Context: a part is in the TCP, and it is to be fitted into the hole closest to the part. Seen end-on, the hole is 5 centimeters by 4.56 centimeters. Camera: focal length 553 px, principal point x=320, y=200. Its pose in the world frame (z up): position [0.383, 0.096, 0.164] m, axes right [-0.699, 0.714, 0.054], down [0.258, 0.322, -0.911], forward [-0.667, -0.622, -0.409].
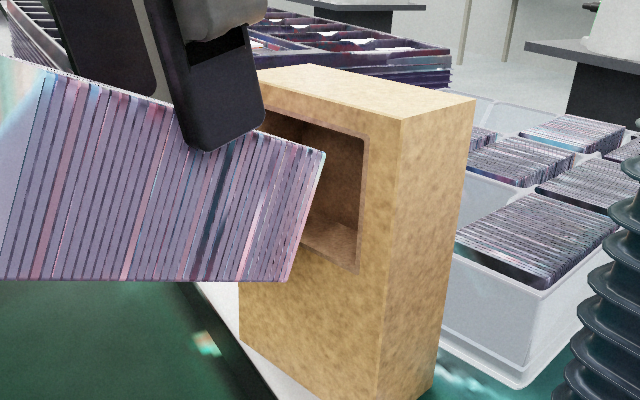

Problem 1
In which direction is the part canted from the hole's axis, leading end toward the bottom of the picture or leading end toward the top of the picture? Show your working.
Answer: Leading end at x=258, y=197
50 mm back along its center line: x=130, y=175
If it were straight, that would be at x=124, y=241
The difference has a component of 59.7 px toward the top of the picture
At about 3.52 px/mm, that's 59.7 / 3.52 = 17.0 mm
Its tail end leans asin(17.0 / 50) = 20° that way, so its leading end points toward the bottom of the picture
Final answer: down

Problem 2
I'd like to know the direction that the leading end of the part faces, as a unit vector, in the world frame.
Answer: [-0.92, 0.01, -0.39]

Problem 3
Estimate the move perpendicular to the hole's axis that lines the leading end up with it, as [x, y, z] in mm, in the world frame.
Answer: [0.0, 10.8, 5.0]

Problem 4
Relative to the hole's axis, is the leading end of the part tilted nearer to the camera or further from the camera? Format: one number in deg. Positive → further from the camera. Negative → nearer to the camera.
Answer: +11

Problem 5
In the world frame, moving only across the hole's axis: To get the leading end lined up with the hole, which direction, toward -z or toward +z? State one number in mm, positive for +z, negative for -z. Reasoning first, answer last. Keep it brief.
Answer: Move toward the bottom of the picture ≈ 1.2 mm, along [0.00, 0.51, -0.86]
Move further from the camera ≈ -11.8 mm, along [0.00, -0.86, -0.51]
z: 1.2 × -0.86 + -11.8 × -0.51 = 5.0 mm
Final answer: +5.0

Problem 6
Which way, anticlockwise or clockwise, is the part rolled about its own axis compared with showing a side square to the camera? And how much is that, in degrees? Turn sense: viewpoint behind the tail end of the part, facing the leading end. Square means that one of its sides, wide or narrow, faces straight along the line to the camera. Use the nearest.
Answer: clockwise, 10°

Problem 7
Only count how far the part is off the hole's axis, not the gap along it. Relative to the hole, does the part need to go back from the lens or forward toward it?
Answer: Forward toward the lens, 11.8 mm.

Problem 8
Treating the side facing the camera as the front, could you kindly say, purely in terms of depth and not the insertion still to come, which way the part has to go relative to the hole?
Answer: Toward the front

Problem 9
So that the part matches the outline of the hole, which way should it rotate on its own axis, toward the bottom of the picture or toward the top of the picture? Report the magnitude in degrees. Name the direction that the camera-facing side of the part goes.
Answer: down, 1°

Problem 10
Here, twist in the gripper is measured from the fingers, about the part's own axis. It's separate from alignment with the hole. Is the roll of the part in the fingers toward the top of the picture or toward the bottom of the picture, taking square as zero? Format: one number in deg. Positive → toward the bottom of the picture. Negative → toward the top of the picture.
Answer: 0
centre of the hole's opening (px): x=305, y=185
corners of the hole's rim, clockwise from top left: x=258, y=106, x=364, y=139, x=354, y=269, x=259, y=220
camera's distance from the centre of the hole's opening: 19.3 cm
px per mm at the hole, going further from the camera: 1.9
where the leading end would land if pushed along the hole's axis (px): x=283, y=188
